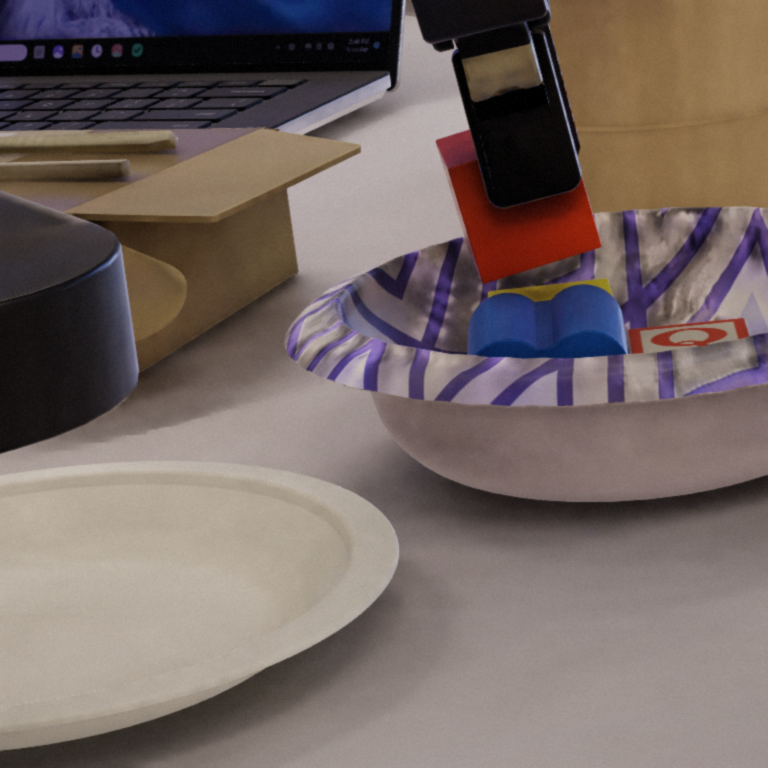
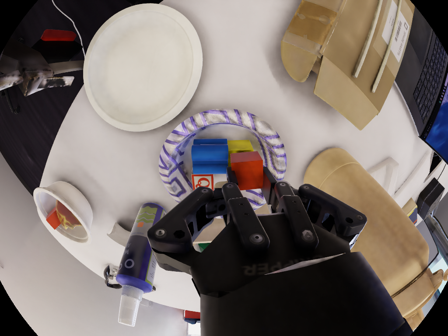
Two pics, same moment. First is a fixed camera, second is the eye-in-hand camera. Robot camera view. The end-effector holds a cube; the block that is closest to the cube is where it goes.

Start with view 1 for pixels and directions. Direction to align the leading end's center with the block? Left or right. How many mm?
3 mm right
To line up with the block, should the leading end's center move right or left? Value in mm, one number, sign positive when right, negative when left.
+3
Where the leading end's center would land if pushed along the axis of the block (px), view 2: (243, 159)
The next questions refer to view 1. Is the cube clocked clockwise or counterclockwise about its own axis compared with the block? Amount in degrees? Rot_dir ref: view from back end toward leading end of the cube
4° counterclockwise
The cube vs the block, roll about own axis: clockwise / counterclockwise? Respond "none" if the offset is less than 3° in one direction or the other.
Counterclockwise
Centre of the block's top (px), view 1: (550, 299)
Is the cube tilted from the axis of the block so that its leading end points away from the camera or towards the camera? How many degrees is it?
3° away
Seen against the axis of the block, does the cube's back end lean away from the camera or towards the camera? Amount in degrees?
3° towards
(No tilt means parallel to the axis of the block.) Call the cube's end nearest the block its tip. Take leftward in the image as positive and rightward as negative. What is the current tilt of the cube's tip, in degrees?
-10°
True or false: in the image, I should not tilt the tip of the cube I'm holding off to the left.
False
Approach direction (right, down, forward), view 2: [-0.04, -0.53, 0.85]
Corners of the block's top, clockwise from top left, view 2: (227, 150), (253, 149), (252, 171), (227, 173)
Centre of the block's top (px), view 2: (240, 161)
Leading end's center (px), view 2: (244, 164)
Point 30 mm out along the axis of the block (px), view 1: (537, 174)
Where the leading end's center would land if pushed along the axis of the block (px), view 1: (539, 296)
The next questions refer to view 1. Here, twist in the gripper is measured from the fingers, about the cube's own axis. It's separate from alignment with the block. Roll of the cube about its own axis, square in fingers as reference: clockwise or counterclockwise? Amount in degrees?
7° counterclockwise
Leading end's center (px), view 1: (534, 249)
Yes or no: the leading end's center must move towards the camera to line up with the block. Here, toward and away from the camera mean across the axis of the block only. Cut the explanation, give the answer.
Yes
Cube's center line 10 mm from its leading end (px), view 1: (522, 210)
